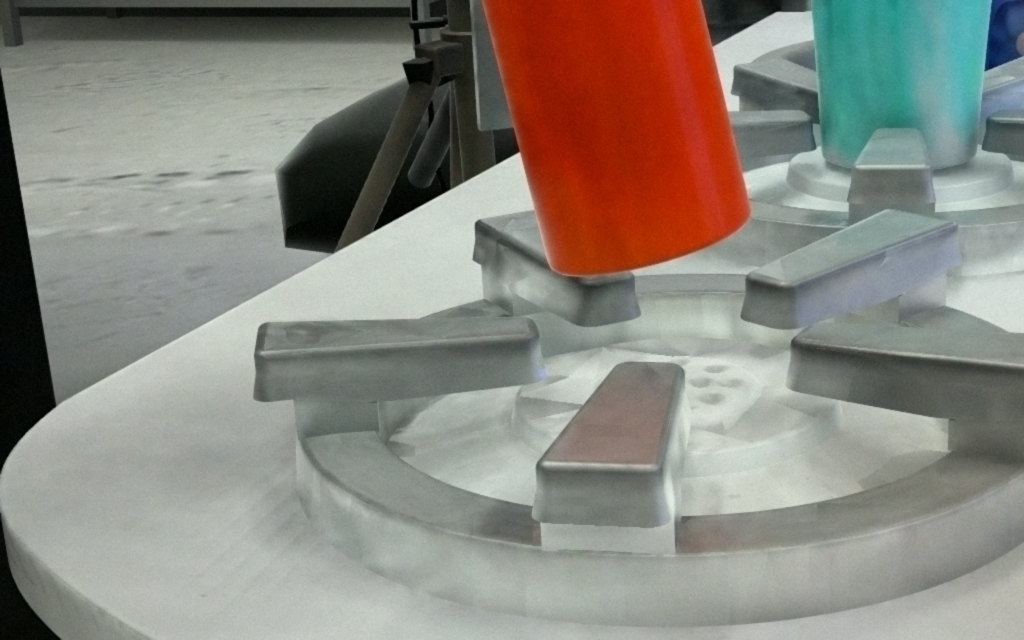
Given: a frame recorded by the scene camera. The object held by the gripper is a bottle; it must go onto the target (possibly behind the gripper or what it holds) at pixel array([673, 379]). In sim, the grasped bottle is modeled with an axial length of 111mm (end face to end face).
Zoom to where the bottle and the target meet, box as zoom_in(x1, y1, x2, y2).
zoom_in(270, 0, 880, 610)
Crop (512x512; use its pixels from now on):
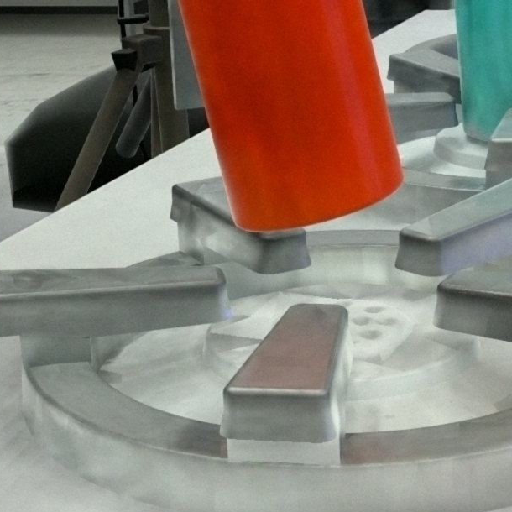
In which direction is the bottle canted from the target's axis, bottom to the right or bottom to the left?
Right
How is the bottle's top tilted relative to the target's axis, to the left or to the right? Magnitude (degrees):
Left, 13°
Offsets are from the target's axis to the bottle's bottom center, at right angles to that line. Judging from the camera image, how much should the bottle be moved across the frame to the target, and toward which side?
3.2 mm toward the right
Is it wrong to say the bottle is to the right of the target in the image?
Yes
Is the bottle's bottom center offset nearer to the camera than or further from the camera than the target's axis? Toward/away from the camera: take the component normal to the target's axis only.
Further
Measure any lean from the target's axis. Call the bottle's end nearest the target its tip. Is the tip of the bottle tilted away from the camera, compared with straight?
No
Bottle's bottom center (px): [319, 203]
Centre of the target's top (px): [339, 318]
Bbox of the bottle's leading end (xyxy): [235, 175, 405, 234]
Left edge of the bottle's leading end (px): [235, 225]
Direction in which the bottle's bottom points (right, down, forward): [0.27, 0.93, 0.24]
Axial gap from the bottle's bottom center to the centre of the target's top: 23.7 mm
